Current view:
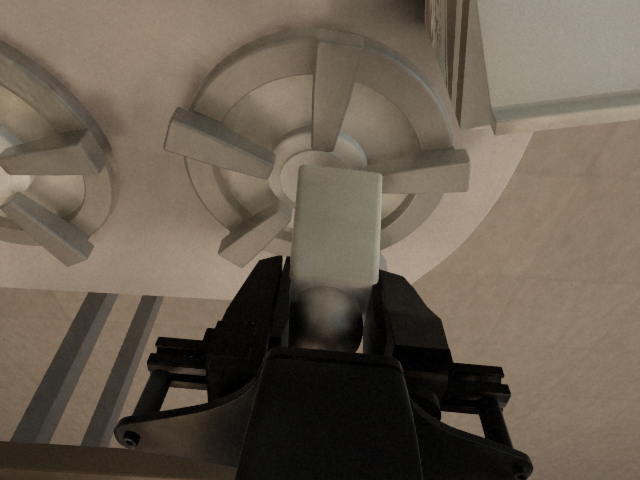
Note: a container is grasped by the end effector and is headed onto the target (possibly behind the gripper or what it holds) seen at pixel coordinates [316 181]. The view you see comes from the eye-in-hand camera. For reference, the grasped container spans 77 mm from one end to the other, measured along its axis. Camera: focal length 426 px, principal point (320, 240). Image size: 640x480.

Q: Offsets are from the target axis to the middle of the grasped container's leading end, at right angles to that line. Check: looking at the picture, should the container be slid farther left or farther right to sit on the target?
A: Farther left
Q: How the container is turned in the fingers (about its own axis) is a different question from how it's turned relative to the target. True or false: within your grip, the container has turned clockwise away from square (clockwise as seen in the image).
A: True
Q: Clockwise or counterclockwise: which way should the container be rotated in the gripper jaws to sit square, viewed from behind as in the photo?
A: Counterclockwise
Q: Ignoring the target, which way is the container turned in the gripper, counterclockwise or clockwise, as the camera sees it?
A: It's turned clockwise in the gripper.
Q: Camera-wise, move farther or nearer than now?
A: Farther
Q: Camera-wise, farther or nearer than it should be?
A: Nearer
